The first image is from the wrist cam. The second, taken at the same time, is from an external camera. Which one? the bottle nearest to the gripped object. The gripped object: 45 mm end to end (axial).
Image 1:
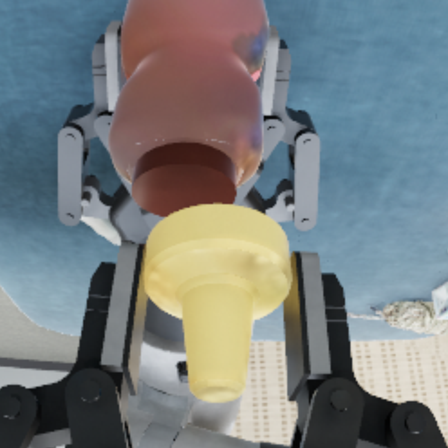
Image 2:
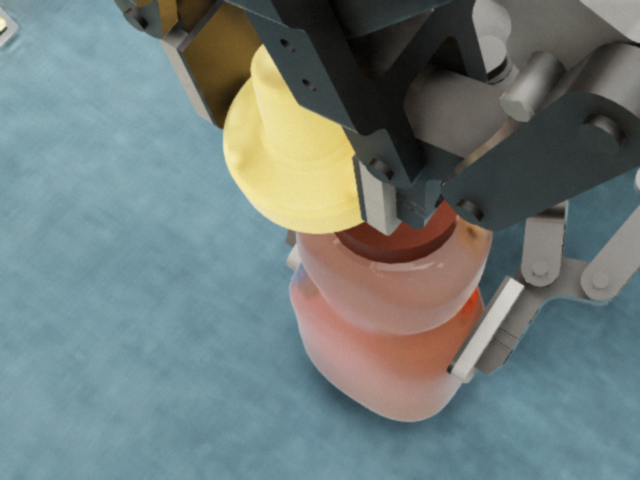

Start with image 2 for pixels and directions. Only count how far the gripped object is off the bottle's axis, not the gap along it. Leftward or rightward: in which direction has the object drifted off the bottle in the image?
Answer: Leftward
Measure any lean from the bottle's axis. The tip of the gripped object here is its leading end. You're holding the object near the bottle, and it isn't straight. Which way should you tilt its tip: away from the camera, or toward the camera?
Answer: toward
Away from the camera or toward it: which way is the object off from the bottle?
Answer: toward
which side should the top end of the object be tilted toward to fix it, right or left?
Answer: right
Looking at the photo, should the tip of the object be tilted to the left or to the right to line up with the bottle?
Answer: To the left.
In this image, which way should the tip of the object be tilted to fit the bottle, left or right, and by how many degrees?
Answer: Left, 5.0 degrees
